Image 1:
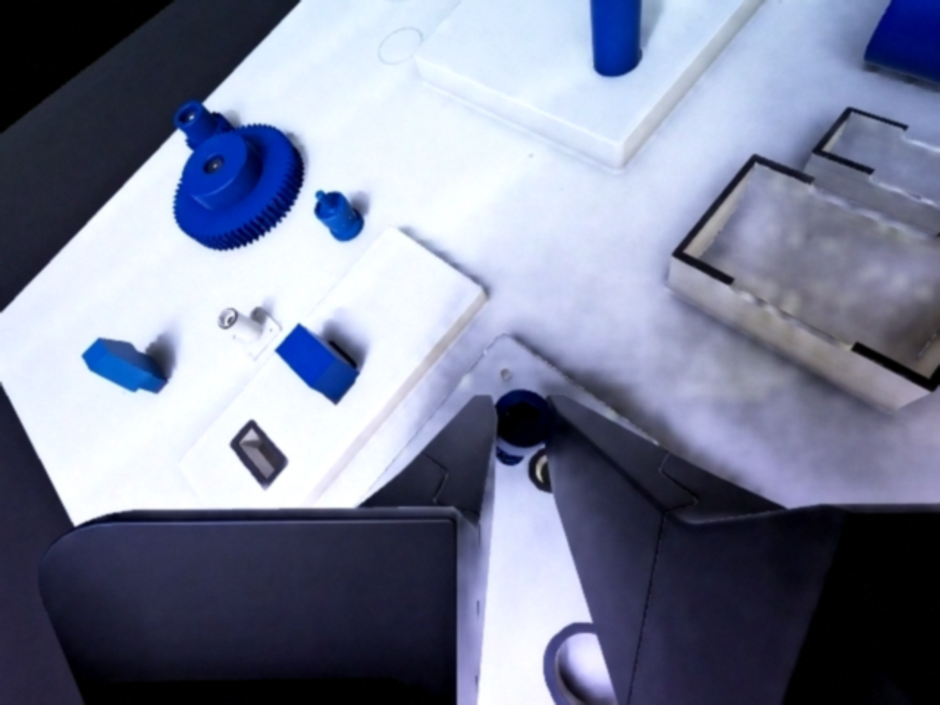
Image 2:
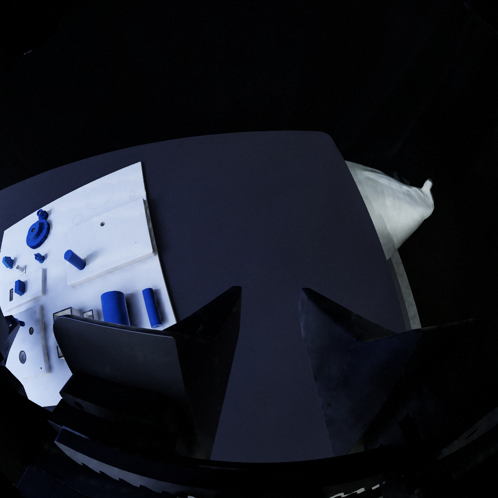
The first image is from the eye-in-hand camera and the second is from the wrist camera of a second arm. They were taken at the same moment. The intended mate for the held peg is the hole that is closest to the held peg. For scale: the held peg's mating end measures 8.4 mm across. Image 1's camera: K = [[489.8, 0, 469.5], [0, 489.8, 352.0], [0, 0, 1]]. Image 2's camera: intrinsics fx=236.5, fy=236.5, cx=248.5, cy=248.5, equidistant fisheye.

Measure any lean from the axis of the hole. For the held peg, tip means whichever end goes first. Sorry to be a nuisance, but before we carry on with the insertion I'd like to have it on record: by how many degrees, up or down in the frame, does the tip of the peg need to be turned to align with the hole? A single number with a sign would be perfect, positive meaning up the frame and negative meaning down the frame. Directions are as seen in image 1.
+3.1°

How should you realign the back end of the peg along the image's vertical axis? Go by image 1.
Tilt it down

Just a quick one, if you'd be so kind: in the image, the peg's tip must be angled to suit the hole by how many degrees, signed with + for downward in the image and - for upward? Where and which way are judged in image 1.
-3.1°

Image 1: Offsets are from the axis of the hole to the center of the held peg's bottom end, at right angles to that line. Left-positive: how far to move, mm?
-9 mm

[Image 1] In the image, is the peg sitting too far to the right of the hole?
No

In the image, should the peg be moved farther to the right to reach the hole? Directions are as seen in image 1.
Yes

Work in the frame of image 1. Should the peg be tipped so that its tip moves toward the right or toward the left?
Its tip should move toward the right.

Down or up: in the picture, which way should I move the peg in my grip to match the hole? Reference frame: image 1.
down

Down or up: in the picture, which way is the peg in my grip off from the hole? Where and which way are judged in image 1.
up

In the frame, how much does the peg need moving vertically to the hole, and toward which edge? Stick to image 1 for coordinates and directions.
3 mm, toward the bottom edge
